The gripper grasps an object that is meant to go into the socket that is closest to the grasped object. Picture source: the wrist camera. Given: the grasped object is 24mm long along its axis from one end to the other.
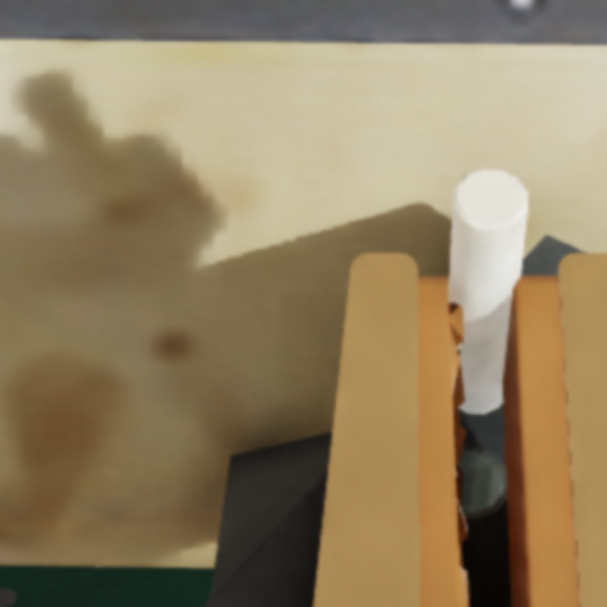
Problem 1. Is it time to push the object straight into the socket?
Not yet. Tilt the object's tail end 15 degrees away from the viewer, pivoting on its leading end. Shift the object 3 mm toward the viewer. Then guide it straight in.

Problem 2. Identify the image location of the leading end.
(476, 387)

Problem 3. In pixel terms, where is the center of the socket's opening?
(463, 480)

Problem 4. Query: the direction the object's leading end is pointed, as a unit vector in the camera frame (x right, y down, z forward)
[-0.01, 0.66, 0.75]

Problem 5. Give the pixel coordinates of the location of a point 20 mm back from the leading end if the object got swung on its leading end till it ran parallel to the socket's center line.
(500, 172)

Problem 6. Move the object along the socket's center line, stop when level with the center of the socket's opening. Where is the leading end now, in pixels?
(469, 452)
